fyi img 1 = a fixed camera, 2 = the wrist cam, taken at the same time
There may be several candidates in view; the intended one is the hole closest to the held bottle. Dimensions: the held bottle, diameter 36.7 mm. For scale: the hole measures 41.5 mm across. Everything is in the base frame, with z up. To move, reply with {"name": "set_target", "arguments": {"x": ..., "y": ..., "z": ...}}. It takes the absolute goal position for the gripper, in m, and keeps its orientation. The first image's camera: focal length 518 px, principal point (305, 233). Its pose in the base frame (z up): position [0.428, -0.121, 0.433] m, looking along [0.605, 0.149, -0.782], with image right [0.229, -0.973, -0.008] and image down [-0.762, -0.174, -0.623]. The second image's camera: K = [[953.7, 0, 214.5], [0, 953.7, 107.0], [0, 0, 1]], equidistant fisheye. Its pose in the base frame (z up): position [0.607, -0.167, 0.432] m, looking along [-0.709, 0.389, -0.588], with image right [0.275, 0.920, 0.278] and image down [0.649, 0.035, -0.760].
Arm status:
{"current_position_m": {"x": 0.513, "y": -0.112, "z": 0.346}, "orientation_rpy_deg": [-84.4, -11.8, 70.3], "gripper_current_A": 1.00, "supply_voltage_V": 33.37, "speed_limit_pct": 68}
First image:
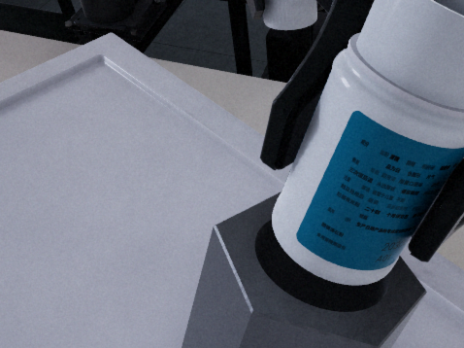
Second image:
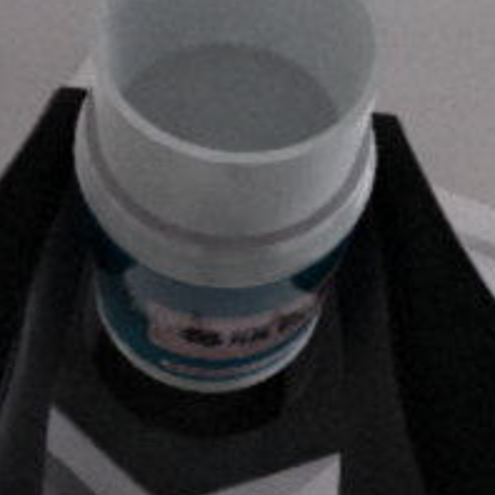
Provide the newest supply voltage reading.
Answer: 33.37 V
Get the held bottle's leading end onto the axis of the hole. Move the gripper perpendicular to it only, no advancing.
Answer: {"name": "set_target", "arguments": {"x": 0.515, "y": -0.112, "z": 0.345}}
